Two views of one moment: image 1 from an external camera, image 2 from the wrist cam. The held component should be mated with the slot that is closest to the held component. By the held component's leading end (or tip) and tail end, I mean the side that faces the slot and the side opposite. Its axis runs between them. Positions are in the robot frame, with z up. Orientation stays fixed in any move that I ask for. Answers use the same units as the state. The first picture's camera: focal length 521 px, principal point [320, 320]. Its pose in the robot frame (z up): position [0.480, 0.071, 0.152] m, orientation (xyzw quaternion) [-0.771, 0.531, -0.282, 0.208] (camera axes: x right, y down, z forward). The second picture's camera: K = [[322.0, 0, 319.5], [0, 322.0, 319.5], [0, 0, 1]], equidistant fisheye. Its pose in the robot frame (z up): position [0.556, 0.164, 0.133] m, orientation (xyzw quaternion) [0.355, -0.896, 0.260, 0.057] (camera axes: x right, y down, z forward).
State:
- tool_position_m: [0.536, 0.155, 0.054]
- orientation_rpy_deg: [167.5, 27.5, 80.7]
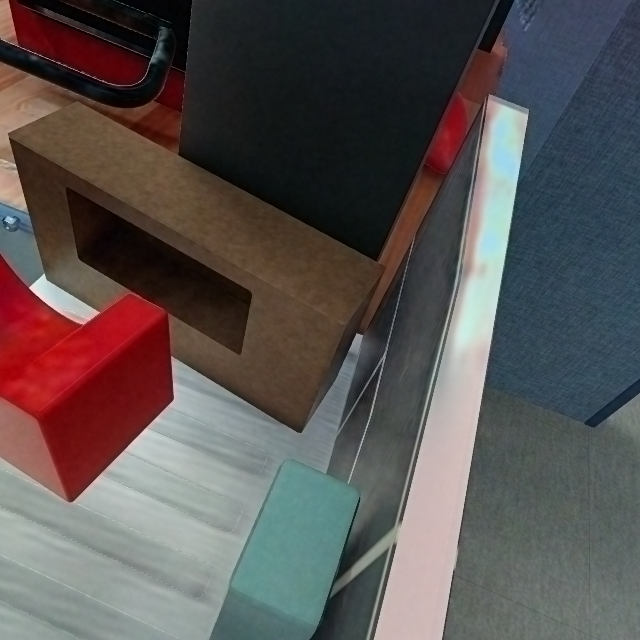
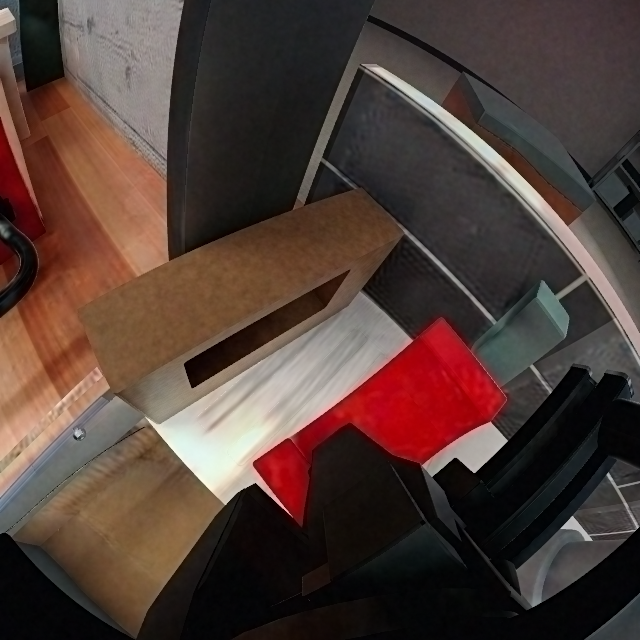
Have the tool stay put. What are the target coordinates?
[0.536, 0.155, 0.054]

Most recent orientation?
[167.5, 27.5, 80.7]
